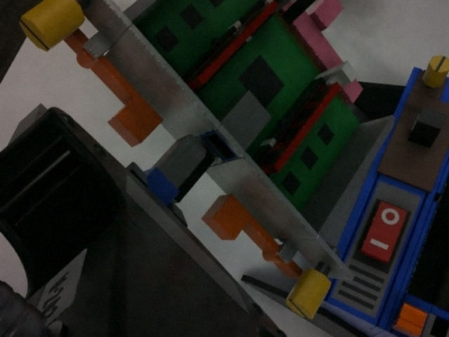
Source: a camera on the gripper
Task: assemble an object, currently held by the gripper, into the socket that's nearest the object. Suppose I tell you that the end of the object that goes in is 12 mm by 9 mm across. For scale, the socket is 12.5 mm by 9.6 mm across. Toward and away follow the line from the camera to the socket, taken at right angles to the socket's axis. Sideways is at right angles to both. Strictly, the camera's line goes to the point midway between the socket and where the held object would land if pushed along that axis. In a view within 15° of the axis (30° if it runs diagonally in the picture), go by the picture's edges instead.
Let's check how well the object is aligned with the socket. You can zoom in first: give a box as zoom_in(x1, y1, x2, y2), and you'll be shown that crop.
zoom_in(120, 40, 280, 200)
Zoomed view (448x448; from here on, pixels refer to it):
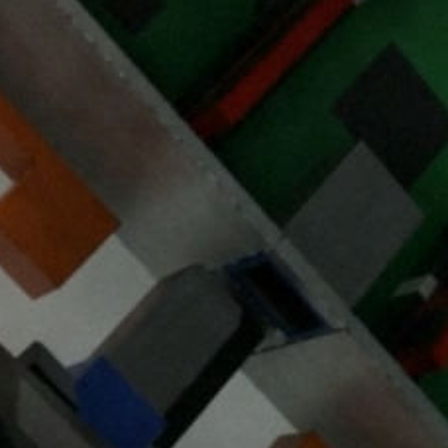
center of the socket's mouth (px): [277, 299]
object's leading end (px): [210, 289]
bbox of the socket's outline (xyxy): [235, 262, 320, 333]
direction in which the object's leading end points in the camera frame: [0.55, -0.68, 0.48]
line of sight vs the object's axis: 61°
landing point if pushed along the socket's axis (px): [243, 253]
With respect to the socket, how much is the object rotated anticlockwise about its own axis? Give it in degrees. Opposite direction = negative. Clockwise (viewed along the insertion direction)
-1
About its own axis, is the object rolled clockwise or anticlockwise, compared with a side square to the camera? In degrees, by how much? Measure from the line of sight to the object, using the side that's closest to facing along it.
14° clockwise
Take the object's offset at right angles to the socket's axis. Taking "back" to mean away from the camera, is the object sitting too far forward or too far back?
too far forward
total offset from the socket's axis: 9.7 mm
